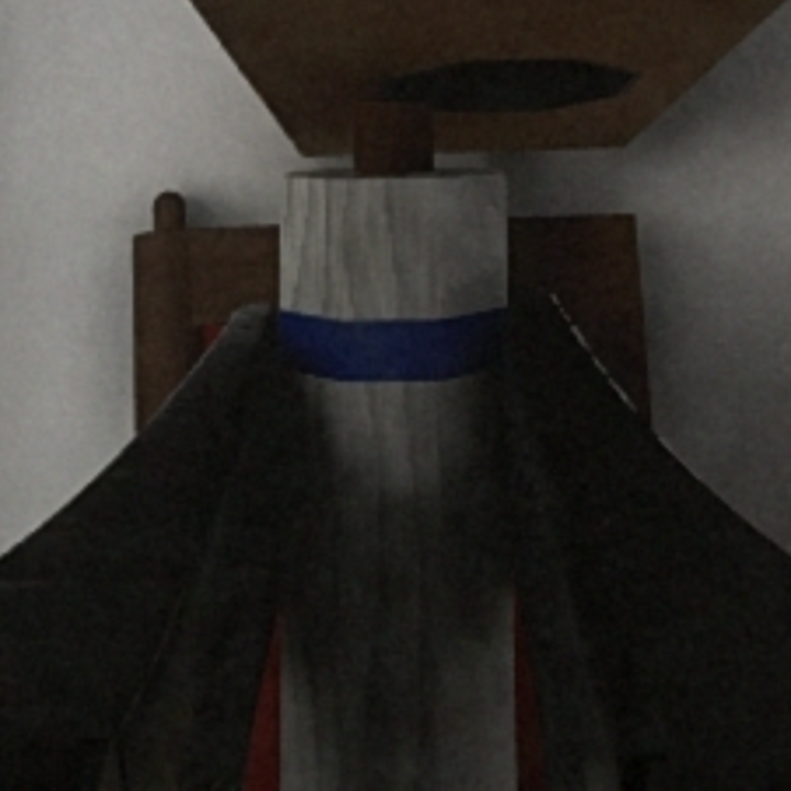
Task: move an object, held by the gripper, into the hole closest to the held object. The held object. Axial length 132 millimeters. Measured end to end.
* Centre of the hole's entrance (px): (509, 88)
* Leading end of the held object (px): (393, 99)
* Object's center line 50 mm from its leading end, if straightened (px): (403, 591)
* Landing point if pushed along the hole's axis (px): (392, 86)
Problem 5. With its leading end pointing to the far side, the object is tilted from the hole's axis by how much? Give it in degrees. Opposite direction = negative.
-10
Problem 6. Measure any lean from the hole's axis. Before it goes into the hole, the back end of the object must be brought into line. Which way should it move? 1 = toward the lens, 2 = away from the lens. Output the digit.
1
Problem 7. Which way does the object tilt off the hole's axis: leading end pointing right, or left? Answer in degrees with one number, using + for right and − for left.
1
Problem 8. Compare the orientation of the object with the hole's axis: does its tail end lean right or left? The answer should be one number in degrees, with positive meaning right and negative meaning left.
-1
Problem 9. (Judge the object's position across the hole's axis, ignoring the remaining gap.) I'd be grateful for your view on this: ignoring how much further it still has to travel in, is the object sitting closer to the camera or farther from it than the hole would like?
closer
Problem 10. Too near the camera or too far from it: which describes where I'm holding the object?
Too near the camera.
